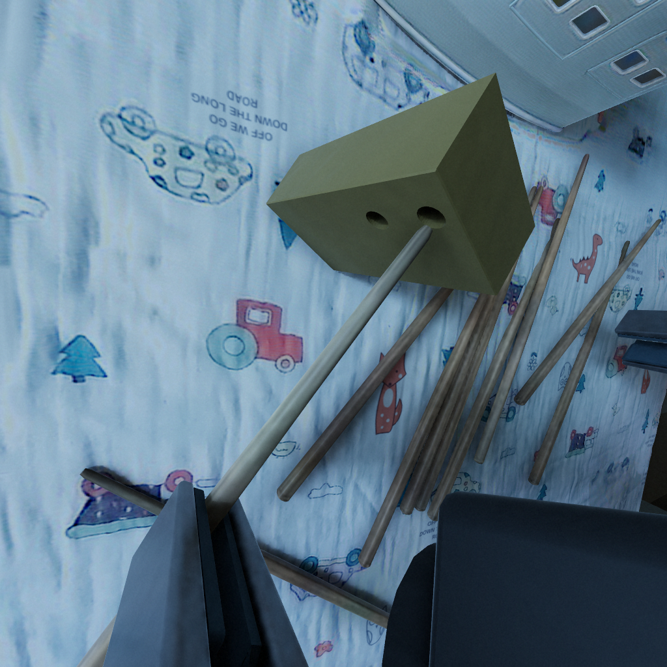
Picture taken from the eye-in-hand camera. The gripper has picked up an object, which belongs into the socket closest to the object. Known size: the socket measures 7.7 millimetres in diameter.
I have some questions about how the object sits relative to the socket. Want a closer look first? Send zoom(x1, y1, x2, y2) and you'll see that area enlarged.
zoom(350, 200, 490, 340)
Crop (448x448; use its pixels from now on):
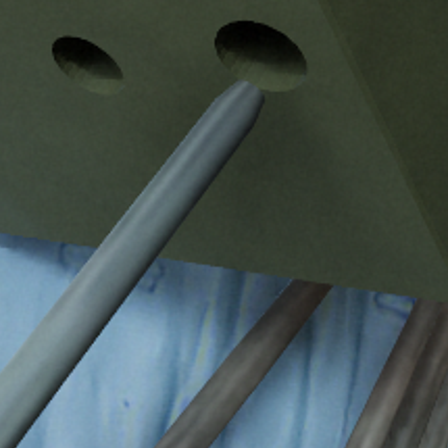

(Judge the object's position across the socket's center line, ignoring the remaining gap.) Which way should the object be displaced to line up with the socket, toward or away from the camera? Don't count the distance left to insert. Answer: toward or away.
away

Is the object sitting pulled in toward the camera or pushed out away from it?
Pulled in toward the camera, 0.6 mm.

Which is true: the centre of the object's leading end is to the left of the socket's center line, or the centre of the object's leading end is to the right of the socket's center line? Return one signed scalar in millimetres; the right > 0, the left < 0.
0.8

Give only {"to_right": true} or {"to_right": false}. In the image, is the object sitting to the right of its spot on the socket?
{"to_right": true}

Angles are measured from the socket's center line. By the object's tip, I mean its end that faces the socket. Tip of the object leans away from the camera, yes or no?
No

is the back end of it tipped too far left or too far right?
left

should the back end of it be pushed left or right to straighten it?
right

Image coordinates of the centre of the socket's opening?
(259, 57)

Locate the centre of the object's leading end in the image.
(250, 91)

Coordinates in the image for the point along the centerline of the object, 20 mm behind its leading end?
(90, 301)

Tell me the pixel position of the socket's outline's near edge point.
(276, 29)

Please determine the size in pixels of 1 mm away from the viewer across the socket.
8.0

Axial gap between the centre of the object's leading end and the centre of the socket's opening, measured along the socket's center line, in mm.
3.2 mm

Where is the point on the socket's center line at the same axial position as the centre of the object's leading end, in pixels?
(239, 90)

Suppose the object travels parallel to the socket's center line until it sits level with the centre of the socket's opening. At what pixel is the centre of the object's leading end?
(271, 57)

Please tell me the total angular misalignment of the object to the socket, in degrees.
12
